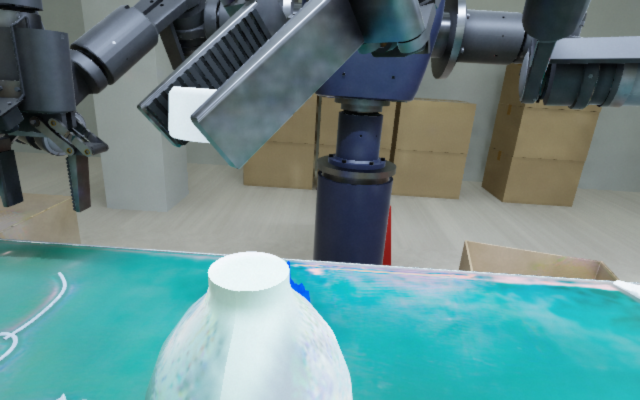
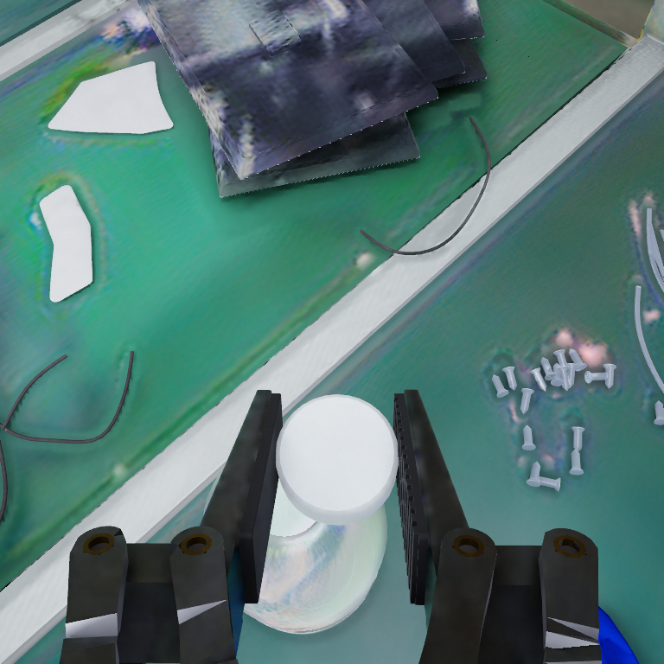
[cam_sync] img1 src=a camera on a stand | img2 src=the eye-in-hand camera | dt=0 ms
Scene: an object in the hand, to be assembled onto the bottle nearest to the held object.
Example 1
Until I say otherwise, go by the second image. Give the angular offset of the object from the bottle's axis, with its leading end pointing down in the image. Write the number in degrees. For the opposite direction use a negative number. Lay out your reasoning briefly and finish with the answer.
Leading end at (337, 464)
10 mm back along its center line: (337, 457)
If it were straight, that would be at (336, 455)
The difference has a component of 1.6 px down in the image
At about 3.39 px/mm, that's 1.6 / 3.39 = 0.5 mm
Its top leans asin(0.5 / 10) = 3° that way, so its leading end points up in the image
Answer: -3
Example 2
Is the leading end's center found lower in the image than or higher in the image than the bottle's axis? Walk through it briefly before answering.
Leading end at (337, 464), bottle at (285, 494)
Gap along the axis ≈ 46.5 mm
Pushed straight on, it lands at (342, 497)
Its miss has a component of 2.6 px down in the image
Scale that way ≈ 2.72 px/mm
Offset = 2.6 / 2.72 = 1.0 mm
Answer: Lower
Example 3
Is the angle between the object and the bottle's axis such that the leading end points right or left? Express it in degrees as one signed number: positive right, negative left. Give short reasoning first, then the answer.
Leading end at (337, 464)
10 mm back along its center line: (337, 457)
If it were straight, that would be at (336, 455)
The difference has a component of 0.7 px right
At about 3.44 px/mm, that's 0.7 / 3.44 = 0.2 mm
Its top leans asin(0.2 / 10) = 1° that way, so its leading end points left
Answer: -1
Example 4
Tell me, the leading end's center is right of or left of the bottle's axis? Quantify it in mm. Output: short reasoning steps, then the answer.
Leading end at (337, 464), bottle at (285, 494)
Gap along the axis ≈ 46.5 mm
Pushed straight on, it lands at (342, 497)
Its miss has a component of 56.2 px right
Scale that way ≈ 2.68 px/mm
Offset = 56.2 / 2.68 = 21.0 mm
Answer: Right, 21.0 mm
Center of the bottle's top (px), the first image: (249, 269)
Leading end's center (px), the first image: (220, 137)
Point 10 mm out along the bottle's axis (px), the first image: (249, 245)
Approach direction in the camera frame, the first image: [-0.06, 0.95, 0.31]
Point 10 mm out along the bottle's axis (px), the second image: (282, 488)
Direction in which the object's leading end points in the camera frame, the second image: [0.02, 0.41, 0.91]
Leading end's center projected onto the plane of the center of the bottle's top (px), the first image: (222, 249)
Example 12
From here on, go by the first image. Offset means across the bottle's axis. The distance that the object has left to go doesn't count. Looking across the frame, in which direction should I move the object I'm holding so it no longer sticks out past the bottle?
To the right.
